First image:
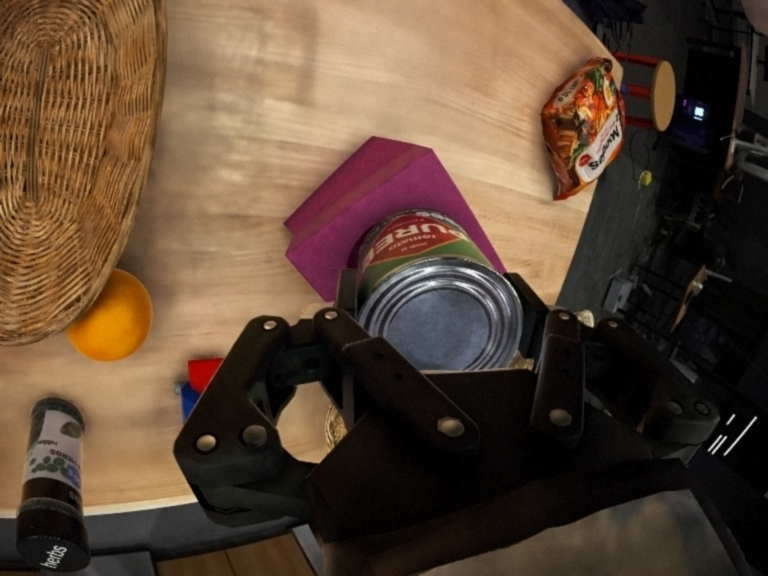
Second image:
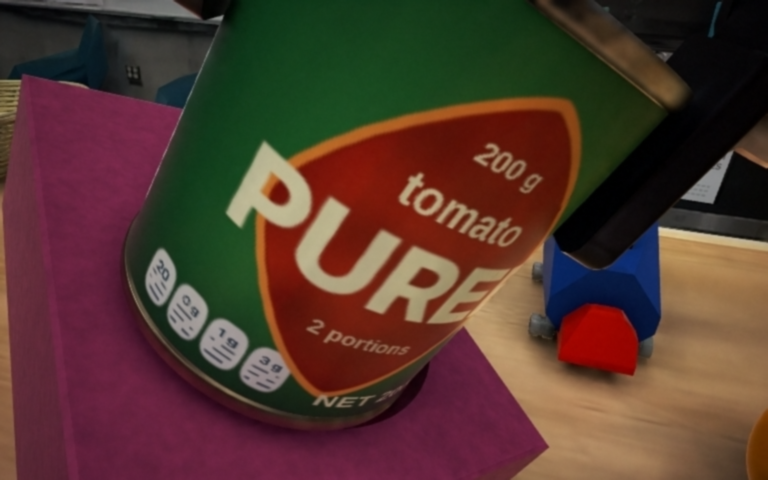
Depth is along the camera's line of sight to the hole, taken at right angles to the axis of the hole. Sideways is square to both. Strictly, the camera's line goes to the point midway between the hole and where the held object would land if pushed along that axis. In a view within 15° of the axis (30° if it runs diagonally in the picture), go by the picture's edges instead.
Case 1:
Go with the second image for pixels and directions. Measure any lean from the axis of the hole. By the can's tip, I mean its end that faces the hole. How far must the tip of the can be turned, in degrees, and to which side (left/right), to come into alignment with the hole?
3 degrees, right
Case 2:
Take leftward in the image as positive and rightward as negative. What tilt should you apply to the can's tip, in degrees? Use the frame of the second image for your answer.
-3°
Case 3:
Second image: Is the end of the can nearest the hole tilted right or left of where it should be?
left
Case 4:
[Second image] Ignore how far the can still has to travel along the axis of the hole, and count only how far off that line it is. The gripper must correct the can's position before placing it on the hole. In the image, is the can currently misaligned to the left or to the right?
To the left
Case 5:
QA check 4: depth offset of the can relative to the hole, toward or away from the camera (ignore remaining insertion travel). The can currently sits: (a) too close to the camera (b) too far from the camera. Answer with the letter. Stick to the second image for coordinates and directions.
a
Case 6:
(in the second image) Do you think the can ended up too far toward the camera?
Yes
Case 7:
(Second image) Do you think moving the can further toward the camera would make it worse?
Yes
